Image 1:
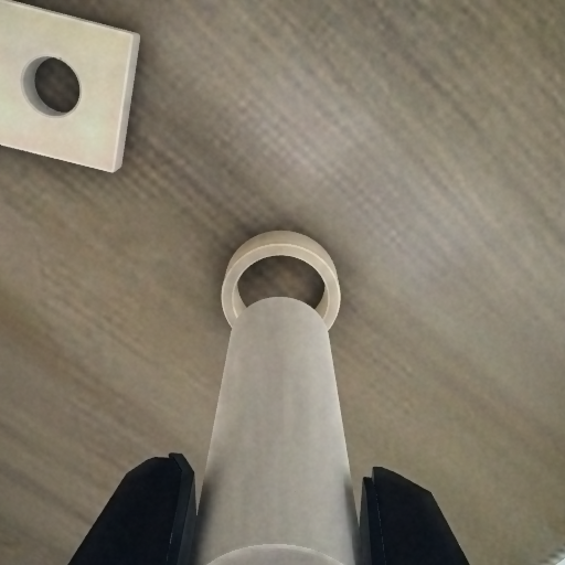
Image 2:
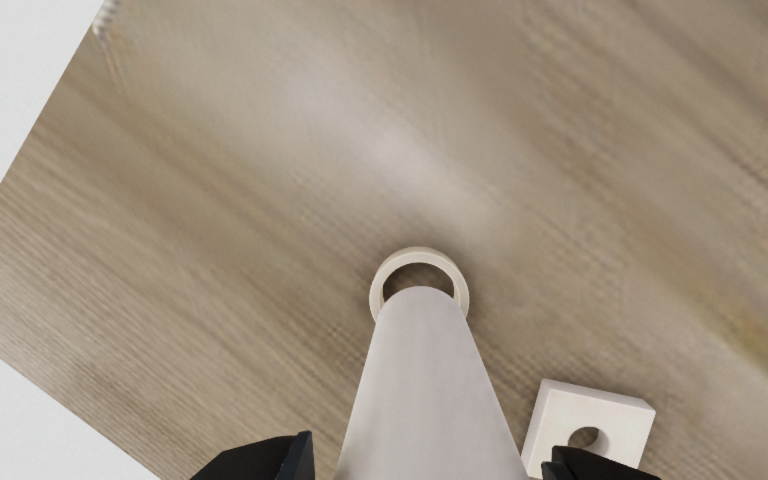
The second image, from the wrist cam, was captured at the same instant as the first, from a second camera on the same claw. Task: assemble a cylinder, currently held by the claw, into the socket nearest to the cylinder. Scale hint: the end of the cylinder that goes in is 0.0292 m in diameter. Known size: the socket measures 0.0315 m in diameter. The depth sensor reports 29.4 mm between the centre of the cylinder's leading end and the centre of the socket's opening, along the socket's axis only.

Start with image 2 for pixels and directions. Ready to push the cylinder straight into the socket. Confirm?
Yes. It's lined up and straight, so push it straight in.
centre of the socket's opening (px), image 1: (280, 300)
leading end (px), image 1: (279, 341)
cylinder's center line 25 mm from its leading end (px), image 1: (278, 387)
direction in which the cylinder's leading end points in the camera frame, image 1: [0.01, -0.38, 0.93]
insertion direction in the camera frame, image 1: [0.01, -0.38, 0.92]
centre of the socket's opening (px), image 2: (418, 301)
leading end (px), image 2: (420, 329)
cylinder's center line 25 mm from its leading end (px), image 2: (423, 367)
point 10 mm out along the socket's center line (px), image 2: (419, 309)
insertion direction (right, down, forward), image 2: [0.07, -0.14, 0.99]
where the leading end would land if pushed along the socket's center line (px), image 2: (418, 301)
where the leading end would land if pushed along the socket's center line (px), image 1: (281, 300)
